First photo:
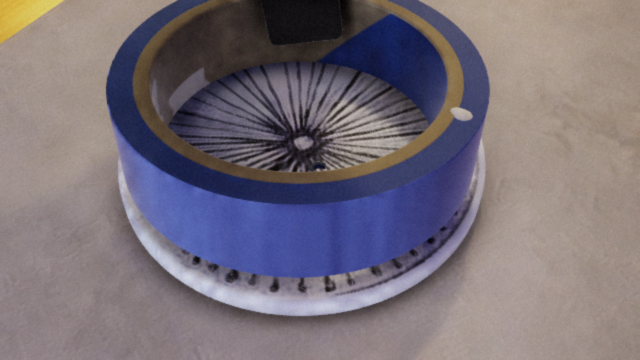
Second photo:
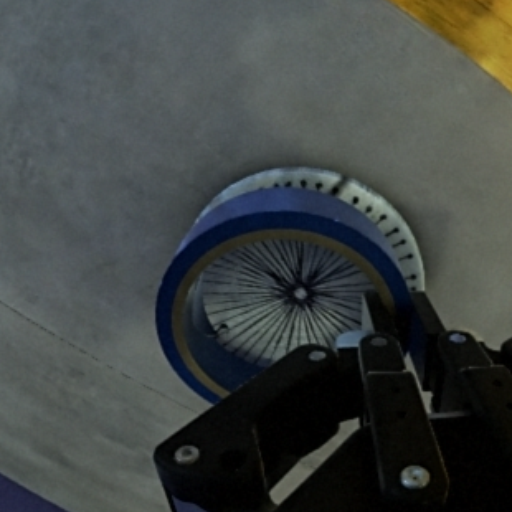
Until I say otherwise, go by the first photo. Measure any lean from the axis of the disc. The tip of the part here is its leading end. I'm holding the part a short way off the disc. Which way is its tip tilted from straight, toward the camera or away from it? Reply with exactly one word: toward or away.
toward
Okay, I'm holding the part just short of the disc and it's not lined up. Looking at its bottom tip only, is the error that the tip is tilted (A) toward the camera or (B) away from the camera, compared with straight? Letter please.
A
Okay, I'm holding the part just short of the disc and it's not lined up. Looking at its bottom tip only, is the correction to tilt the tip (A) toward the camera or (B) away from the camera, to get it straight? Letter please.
B
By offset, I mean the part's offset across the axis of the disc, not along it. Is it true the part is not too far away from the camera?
Yes
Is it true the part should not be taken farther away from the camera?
No
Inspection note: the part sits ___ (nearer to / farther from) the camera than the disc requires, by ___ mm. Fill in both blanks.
Nearer to, 4.7 mm
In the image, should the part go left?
No
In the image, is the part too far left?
Yes
